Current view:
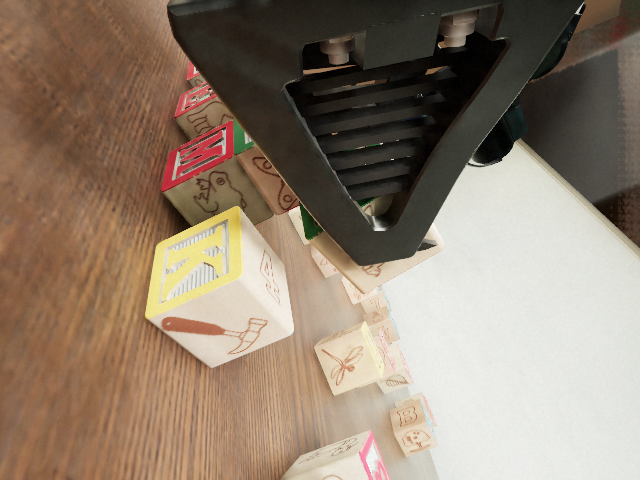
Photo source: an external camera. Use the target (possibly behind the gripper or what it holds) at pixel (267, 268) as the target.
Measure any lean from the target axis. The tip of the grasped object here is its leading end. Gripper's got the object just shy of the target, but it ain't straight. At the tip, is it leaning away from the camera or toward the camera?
Away
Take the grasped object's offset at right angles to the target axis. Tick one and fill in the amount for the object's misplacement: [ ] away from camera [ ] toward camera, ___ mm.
Away from camera, 10.5 mm
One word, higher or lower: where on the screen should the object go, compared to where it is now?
lower
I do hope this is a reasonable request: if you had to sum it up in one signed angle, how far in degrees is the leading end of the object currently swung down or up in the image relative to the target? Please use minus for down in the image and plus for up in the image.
-8°
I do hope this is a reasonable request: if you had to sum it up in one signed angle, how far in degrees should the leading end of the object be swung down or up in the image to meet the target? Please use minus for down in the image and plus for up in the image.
+8°
